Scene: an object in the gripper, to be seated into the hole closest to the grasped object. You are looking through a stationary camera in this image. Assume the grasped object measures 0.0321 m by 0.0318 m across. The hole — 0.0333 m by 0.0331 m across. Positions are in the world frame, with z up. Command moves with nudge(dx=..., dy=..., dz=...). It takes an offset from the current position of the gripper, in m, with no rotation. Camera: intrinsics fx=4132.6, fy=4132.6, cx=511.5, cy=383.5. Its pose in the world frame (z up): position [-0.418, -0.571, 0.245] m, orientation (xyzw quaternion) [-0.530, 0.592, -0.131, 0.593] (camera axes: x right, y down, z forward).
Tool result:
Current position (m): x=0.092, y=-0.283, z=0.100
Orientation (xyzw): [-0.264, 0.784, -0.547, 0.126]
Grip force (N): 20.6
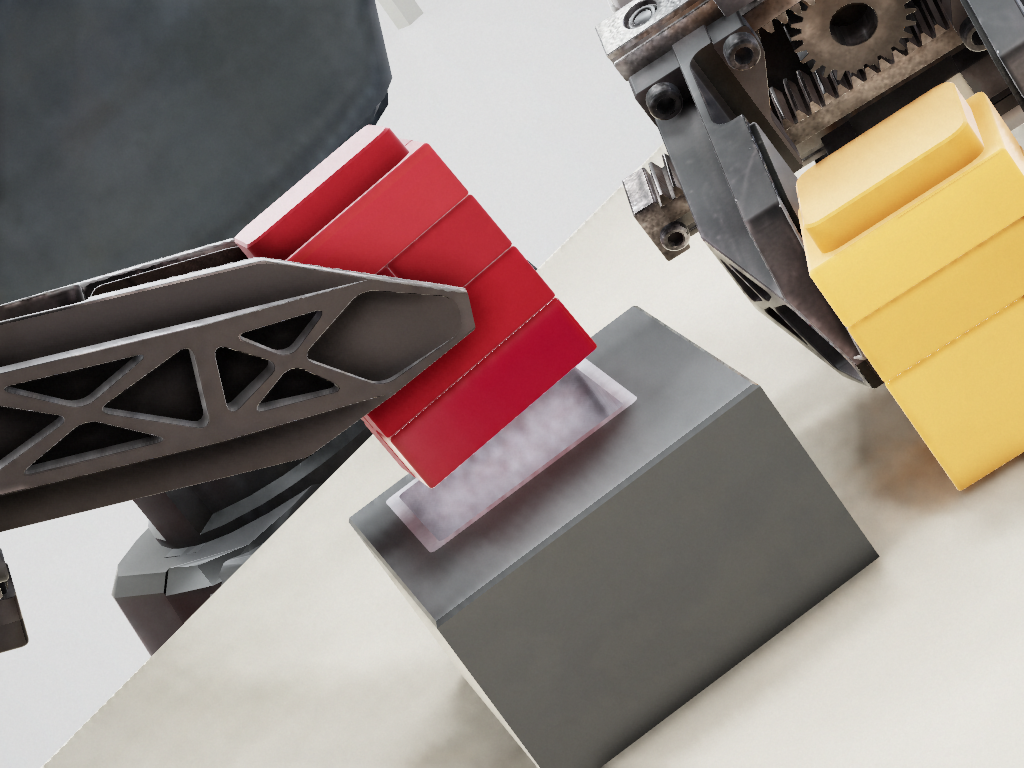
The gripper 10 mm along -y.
nudge(dx=0.000, dy=-0.010, dz=0.000)

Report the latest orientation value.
[-0.264, 0.784, -0.547, 0.126]

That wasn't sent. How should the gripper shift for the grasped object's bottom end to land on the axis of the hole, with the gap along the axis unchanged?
nudge(dx=-0.001, dy=0.002, dz=0.000)
